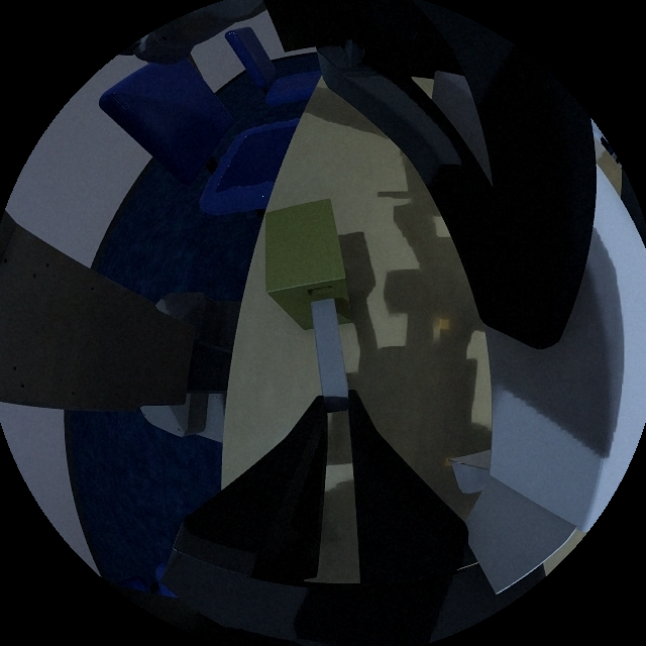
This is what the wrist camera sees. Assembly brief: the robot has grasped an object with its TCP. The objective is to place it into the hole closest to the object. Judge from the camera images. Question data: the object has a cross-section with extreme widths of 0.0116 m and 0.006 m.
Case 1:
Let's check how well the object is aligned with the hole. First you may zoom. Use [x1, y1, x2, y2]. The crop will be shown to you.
[240, 260, 380, 400]
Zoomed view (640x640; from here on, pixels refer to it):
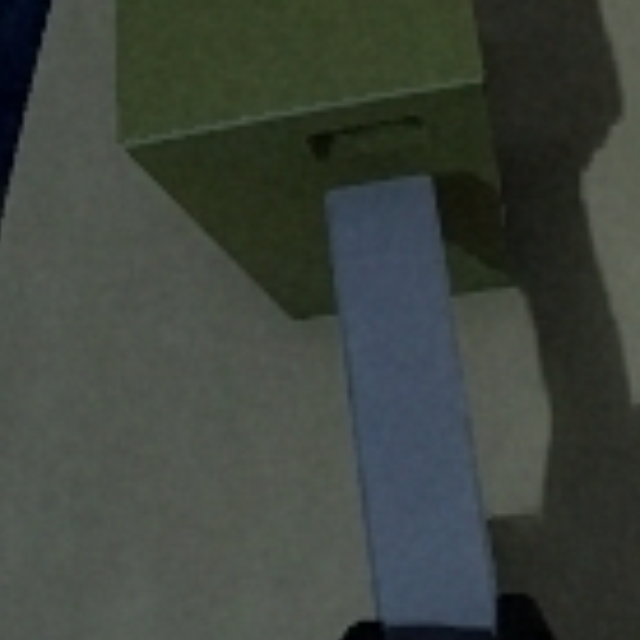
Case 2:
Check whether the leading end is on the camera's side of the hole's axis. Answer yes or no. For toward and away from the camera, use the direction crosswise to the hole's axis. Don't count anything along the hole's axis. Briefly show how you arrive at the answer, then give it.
Leading end at (380, 195), hole at (368, 138)
Gap along the axis ≈ 5.6 mm
Pushed straight in, it lands at (374, 148)
Its miss has a component of 10.3 px away from the camera
Scale that way ≈ 3.69 px/mm
Offset = 10.3 / 3.69 = 2.8 mm
Answer: No
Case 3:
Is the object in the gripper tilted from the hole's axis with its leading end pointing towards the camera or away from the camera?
Away
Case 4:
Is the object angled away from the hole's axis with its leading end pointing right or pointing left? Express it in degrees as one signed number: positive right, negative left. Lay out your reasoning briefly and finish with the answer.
Leading end at (380, 195)
30 mm back along its center line: (418, 463)
If it were straight, that would be at (415, 469)
The difference has a component of 3.6 px right
At about 9.99 px/mm, that's 3.6 / 9.99 = 0.4 mm
Its tail end leans asin(0.4 / 30) = 1° that way, so its leading end points left
Answer: -1
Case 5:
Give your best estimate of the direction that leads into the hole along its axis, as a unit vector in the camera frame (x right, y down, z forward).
[-0.12, -0.95, 0.28]
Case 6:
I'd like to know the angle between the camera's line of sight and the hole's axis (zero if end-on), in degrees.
66°
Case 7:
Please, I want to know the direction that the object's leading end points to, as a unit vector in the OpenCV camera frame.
[-0.12, -0.91, 0.39]
